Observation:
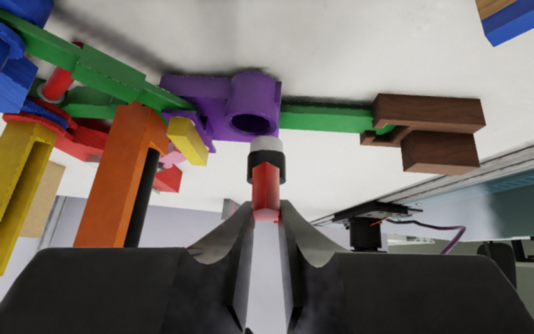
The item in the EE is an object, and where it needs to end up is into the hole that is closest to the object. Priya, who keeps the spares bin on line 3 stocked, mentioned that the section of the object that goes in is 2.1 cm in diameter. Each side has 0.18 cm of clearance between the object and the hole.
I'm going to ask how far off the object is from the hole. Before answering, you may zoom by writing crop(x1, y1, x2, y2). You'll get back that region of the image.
crop(200, 90, 360, 250)
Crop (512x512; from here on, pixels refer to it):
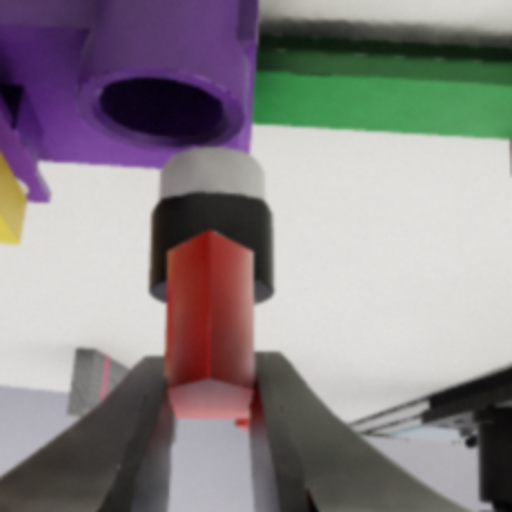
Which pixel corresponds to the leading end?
(212, 166)
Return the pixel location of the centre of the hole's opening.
(160, 114)
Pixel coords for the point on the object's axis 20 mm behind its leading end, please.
(211, 262)
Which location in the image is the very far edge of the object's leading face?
(208, 187)
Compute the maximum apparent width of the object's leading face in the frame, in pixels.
102
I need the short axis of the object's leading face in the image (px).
43
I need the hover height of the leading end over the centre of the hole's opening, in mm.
8.7
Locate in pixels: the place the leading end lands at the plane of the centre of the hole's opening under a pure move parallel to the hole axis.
(216, 128)
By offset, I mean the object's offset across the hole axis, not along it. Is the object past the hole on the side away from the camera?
Yes
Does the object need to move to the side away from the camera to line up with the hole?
No
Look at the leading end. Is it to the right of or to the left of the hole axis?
Right
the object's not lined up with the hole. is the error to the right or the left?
to the right
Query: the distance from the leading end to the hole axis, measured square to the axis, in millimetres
11.7
